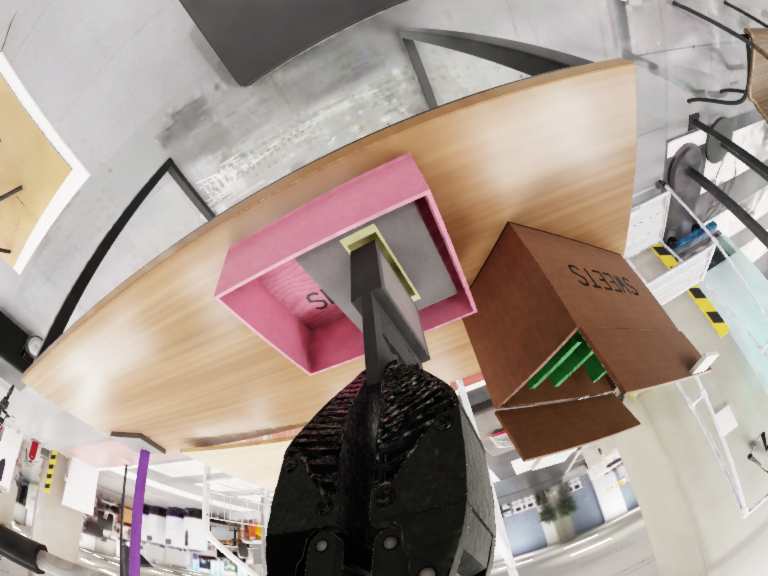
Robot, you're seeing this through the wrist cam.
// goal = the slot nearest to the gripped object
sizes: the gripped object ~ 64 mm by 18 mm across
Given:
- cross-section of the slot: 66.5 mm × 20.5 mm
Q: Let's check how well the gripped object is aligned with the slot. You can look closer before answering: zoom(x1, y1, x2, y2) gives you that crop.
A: zoom(200, 160, 470, 430)
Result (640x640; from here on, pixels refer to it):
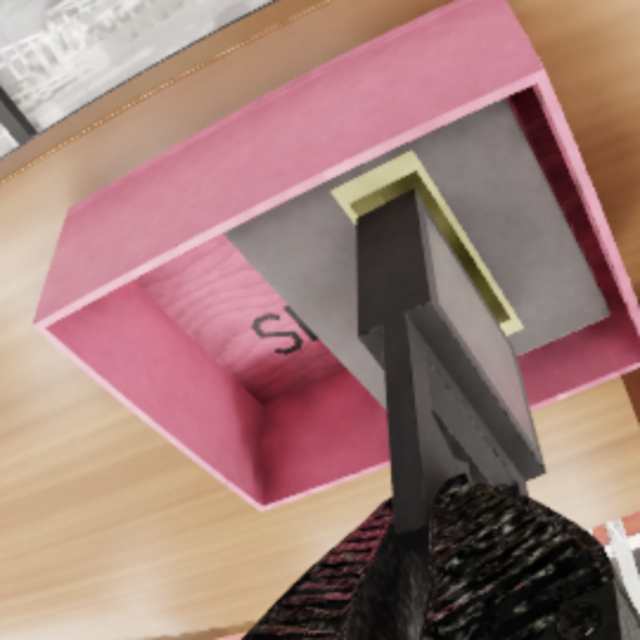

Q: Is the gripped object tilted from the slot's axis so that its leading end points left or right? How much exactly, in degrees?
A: right, 1 degree

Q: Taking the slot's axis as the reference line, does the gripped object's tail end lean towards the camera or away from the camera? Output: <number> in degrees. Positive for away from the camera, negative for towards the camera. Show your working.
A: If it were straight, the gripped object would be seen about 44° from end-on
It's seen about 35° from end-on
Its tail end leans 44 - 35 = 9° towards the camera, so its leading end points away from the camera
Answer: -9

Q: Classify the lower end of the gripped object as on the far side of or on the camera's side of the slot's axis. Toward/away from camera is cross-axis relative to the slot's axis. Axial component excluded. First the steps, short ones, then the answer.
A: Leading end at (440, 287), slot at (436, 266)
Gap along the axis ≈ 5.6 mm
Pushed straight in, it lands at (437, 274)
Its miss has a component of 8.2 px away from the camera
Scale that way ≈ 2.53 px/mm
Offset = 8.2 / 2.53 = 3.2 mm
Answer: far side

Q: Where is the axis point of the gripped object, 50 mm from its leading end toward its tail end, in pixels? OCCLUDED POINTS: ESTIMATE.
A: (460, 406)

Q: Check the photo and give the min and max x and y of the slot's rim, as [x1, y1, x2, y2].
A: [348, 170, 511, 344]

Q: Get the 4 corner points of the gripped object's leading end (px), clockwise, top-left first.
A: (355, 218), (414, 187), (514, 348), (462, 372)

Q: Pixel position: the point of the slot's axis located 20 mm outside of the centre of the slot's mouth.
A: (447, 315)

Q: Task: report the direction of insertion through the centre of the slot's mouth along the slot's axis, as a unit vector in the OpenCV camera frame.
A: [-0.14, -0.70, 0.70]

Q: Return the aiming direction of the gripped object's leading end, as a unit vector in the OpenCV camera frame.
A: [-0.09, -0.58, 0.81]

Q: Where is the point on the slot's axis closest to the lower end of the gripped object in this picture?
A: (439, 279)
